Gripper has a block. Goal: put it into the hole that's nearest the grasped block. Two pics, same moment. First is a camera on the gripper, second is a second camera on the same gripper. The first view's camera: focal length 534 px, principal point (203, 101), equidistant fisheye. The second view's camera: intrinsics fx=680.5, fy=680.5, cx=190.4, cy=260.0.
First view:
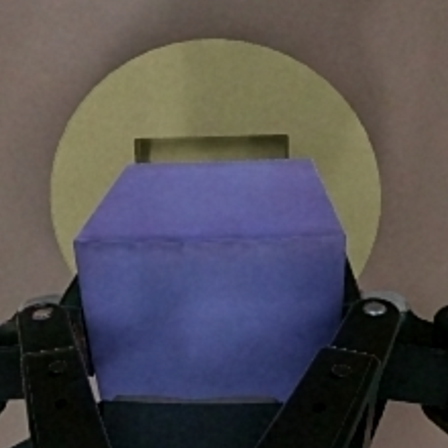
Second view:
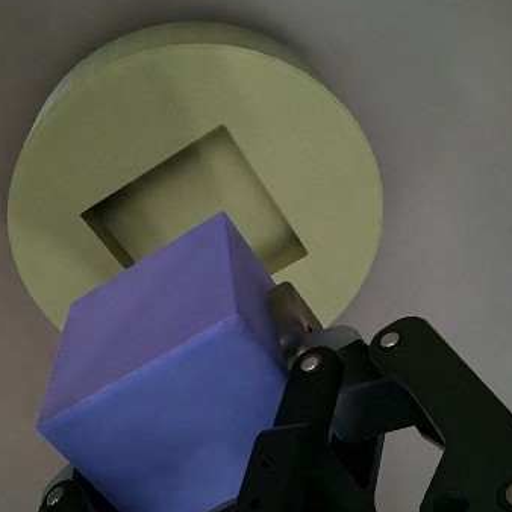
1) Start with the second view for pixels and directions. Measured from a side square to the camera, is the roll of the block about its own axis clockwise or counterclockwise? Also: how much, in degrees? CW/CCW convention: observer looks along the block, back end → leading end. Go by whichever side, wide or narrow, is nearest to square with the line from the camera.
32° counterclockwise

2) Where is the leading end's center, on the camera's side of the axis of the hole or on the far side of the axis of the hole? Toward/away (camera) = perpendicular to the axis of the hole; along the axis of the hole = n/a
Far side

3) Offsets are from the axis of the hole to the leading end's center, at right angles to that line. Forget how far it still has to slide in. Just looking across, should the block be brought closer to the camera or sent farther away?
closer

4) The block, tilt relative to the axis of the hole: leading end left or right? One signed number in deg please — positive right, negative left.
1

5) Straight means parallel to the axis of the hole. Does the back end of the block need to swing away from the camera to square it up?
Yes

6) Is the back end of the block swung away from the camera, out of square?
No

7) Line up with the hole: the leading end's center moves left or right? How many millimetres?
3 mm right
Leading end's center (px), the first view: (222, 246)
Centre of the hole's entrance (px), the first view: (213, 211)
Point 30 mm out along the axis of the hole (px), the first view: (209, 236)
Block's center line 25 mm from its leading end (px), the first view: (219, 282)
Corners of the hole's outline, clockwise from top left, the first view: (133, 138), (288, 134), (288, 278), (143, 280)
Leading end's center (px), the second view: (196, 324)
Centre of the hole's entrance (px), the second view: (196, 234)
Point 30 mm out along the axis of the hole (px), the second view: (200, 274)
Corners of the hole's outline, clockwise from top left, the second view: (79, 214), (222, 123), (309, 254), (175, 329)
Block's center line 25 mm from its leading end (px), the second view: (198, 369)
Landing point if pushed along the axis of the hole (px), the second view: (191, 249)
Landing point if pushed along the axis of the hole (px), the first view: (225, 202)
